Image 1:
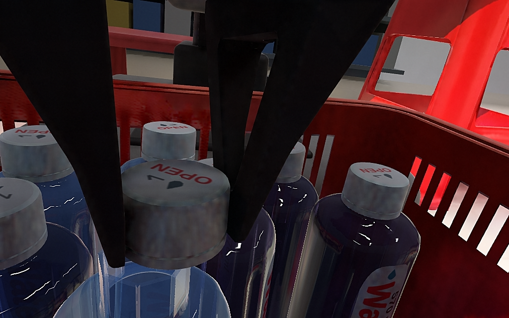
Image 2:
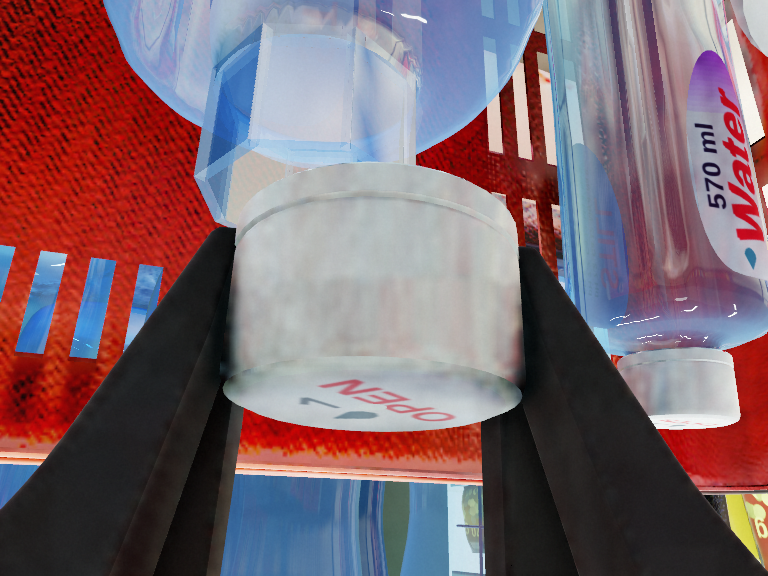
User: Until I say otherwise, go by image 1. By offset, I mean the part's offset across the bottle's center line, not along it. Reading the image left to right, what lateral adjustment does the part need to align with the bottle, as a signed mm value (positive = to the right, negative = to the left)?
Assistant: -8.0 mm
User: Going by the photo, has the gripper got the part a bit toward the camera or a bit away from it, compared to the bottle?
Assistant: A bit away from the camera, 2.2 mm.
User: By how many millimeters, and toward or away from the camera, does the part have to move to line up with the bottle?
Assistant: 2.2 mm toward the camera.
